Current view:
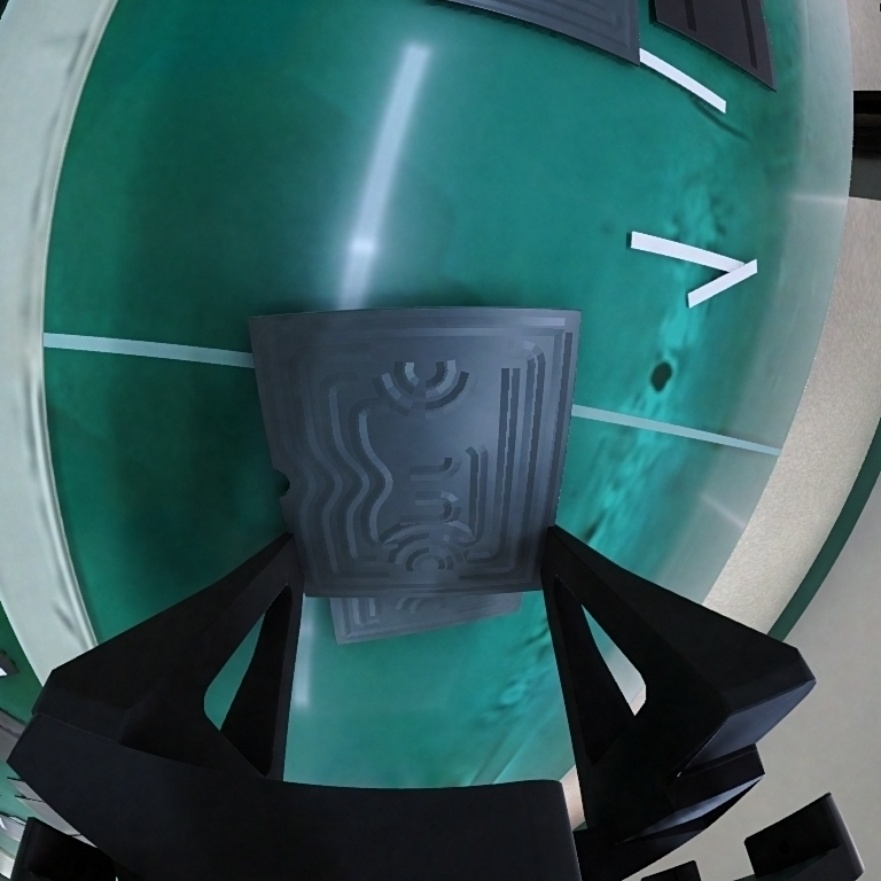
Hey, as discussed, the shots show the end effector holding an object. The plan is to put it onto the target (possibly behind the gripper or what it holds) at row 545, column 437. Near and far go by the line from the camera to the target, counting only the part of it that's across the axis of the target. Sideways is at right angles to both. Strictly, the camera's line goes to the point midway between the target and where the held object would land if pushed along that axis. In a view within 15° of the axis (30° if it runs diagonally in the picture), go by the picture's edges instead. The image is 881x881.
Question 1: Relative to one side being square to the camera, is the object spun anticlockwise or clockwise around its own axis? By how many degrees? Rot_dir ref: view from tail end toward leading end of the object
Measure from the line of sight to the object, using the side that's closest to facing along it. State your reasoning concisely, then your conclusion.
Across its leading end, its midline runs from (277,479) to (560,471)
Square to the camera, that would run from (277,476) to (560,474)
So it's rolled about 1° anticlockwise
So: 1° anticlockwise
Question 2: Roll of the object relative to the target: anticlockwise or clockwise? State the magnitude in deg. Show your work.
Across its leading end, its midline runs from (277,479) to (560,471)
Matched to the target, that would run from (276,472) to (559,478)
So it's rolled about 3° anticlockwise
So: 3° anticlockwise
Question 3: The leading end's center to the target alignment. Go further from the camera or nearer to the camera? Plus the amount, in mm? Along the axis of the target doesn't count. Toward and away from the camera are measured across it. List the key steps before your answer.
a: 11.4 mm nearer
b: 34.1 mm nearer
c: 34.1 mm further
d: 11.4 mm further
Leading end at (418,476), target at (437,545)
Gap along the axis ≈ 14.0 mm
Pushed straight on, it lands at (406,451)
Its miss has a component of 98.0 px nearer to the camera
Scale that way ≈ 2.87 px/mm
Offset = 98.0 / 2.87 = 34.1 mm
So: c
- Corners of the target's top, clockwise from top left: (307,433), (557,415), (520,612), (335,646)
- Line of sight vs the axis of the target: 41°
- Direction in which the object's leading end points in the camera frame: [-0.05, -0.45, 0.89]
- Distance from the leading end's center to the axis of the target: 34.4 mm
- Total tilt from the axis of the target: 14°
